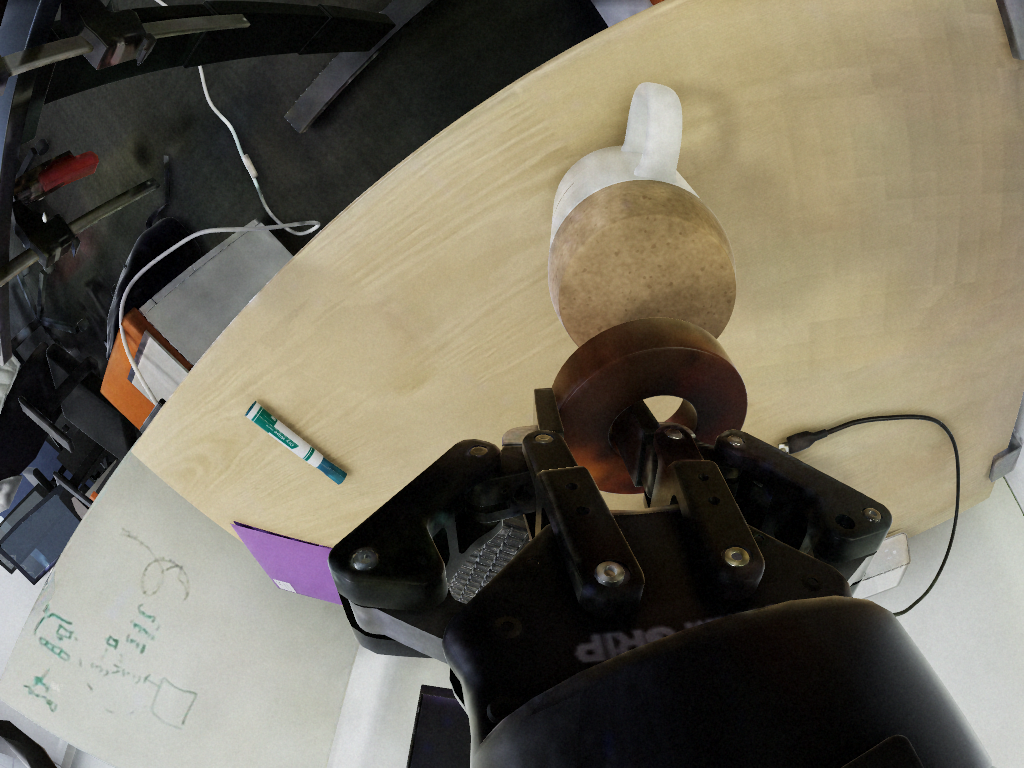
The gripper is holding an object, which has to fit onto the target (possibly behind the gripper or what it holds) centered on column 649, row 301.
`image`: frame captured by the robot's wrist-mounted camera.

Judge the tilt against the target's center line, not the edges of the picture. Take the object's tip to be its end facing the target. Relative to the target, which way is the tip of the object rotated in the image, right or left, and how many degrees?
Left, 8 degrees

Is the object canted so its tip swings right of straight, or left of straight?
Left

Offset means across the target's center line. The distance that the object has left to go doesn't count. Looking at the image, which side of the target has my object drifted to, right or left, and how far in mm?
Left, 10 mm

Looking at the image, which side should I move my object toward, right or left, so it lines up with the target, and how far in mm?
Right, 10 mm

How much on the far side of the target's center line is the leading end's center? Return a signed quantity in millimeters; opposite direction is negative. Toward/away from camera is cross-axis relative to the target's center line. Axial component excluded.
+26

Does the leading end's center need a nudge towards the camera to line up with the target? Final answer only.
yes

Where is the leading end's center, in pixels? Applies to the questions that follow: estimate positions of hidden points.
[642, 398]

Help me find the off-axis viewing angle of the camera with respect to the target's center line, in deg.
31°

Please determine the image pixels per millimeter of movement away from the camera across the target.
2.1

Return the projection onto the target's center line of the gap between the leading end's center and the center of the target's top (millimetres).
28 mm

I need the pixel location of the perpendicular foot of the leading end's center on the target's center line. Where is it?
[659, 339]

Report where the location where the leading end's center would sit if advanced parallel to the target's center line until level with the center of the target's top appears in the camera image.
[636, 356]

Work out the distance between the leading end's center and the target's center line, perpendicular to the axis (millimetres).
28 mm
